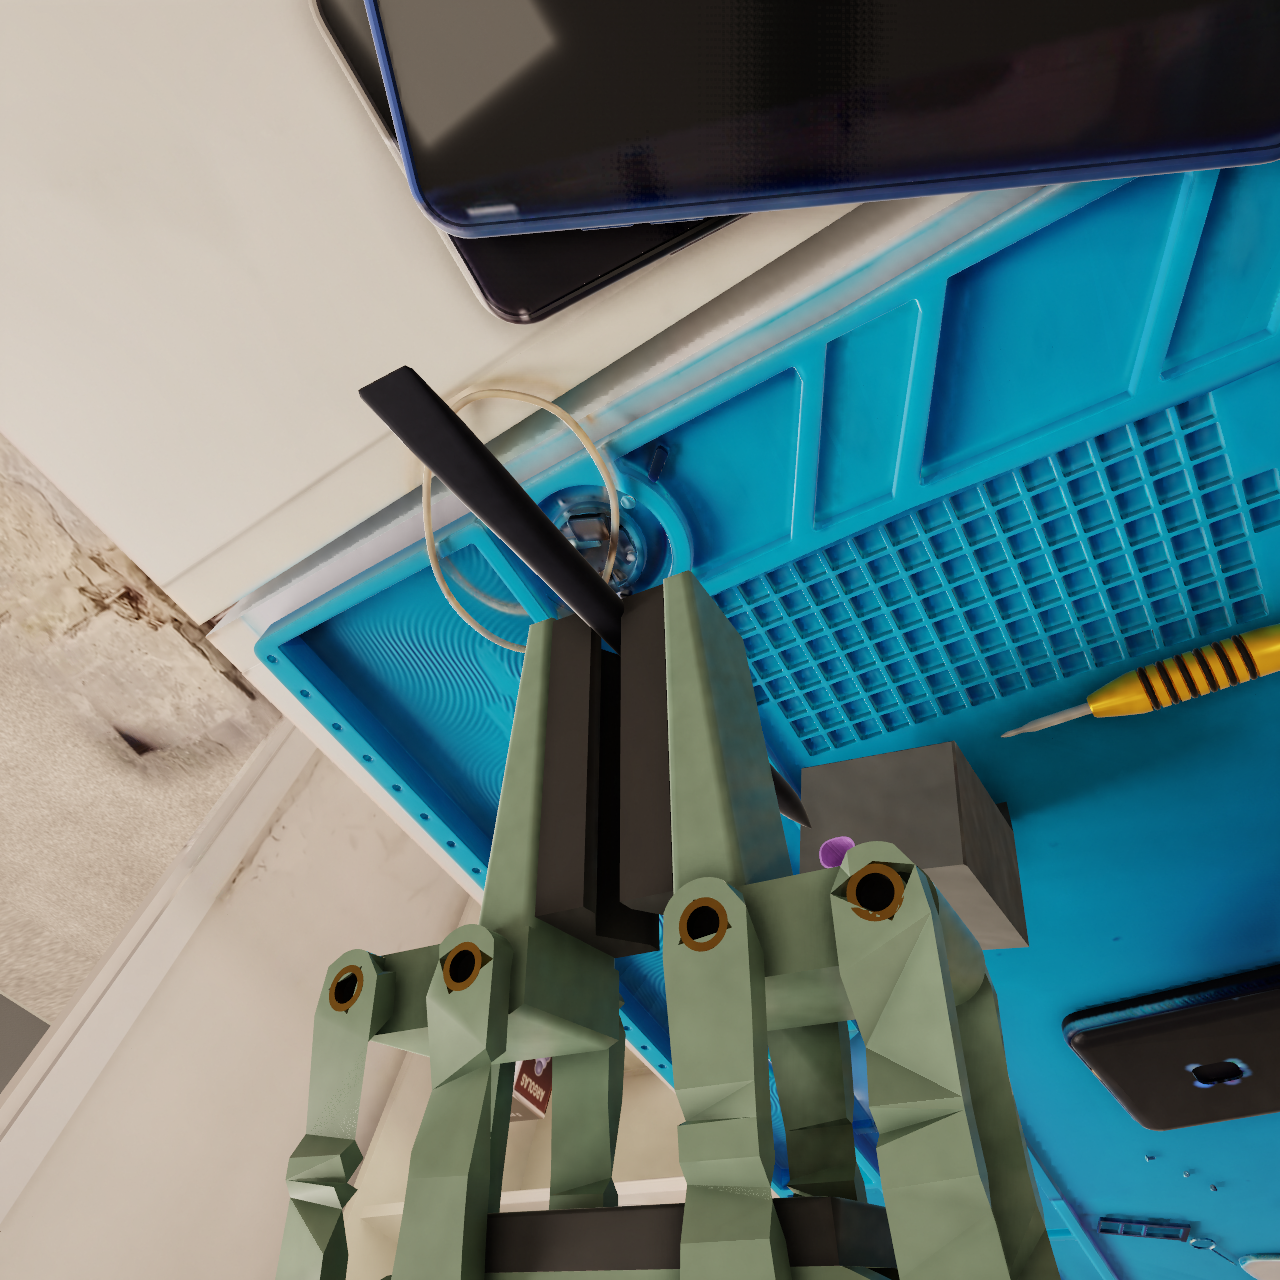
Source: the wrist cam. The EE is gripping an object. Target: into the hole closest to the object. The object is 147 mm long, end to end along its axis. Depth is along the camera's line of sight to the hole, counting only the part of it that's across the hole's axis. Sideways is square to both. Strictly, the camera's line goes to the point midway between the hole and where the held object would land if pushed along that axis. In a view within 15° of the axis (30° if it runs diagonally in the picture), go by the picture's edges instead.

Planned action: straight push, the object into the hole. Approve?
No. Swing the object's back end 6° further from the camera, pivoting on its leading end. Move the object 2.8 mm further from the camera. Then slide it straight in.
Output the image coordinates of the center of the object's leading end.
(810, 827)
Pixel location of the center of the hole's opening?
(837, 852)
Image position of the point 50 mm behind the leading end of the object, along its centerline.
(723, 736)
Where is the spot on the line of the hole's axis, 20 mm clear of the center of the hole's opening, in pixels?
(803, 818)
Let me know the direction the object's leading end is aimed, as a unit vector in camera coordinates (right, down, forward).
[0.48, 0.51, 0.71]
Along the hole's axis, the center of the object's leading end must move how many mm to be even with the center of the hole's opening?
19.4 mm
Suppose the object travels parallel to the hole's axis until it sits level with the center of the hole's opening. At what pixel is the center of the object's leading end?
(843, 860)
